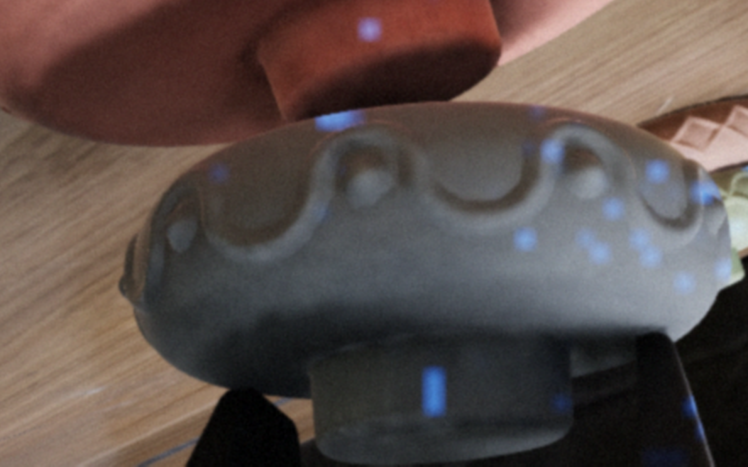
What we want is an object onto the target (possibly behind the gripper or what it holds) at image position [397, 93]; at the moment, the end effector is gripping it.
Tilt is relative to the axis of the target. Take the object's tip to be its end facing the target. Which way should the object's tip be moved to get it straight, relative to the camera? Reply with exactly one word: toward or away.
toward
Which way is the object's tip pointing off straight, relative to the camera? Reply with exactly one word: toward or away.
away
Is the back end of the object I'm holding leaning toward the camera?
Yes.
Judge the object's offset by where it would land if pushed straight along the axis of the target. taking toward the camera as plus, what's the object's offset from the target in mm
+2.1 mm
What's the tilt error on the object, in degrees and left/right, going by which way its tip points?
14° right
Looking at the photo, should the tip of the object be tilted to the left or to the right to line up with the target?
To the left.
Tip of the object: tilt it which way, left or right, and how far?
14° to the left
